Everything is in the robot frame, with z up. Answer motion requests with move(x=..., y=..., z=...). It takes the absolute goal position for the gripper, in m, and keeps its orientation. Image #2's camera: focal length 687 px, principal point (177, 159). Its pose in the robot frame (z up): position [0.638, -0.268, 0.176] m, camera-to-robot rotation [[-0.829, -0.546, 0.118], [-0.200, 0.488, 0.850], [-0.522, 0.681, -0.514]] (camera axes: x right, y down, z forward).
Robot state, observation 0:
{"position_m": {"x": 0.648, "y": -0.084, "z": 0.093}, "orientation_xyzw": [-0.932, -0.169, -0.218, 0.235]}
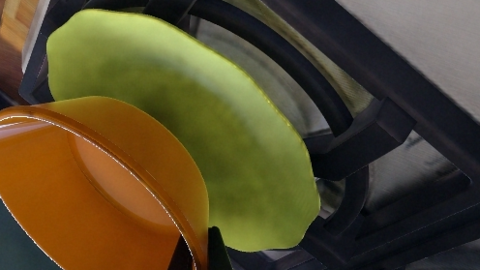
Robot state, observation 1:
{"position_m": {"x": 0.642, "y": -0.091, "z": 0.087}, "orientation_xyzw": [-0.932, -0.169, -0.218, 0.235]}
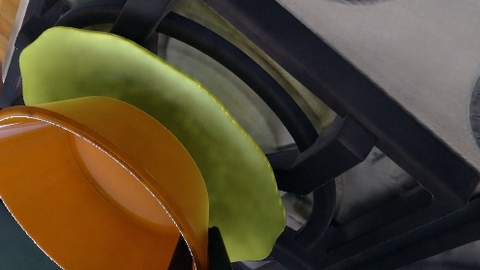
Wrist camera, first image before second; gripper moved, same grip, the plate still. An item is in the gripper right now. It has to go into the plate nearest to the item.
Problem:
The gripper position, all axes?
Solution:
{"x": 0.642, "y": -0.091, "z": 0.087}

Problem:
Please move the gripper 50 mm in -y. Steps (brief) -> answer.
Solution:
Now at {"x": 0.642, "y": -0.091, "z": 0.087}
Move by {"x": 0.000, "y": -0.050, "z": 0.000}
x: 0.642 + 0.000 = 0.642
y: -0.091 - 0.050 = -0.141
z: 0.087 + 0.000 = 0.087
So: move(x=0.642, y=-0.141, z=0.087)
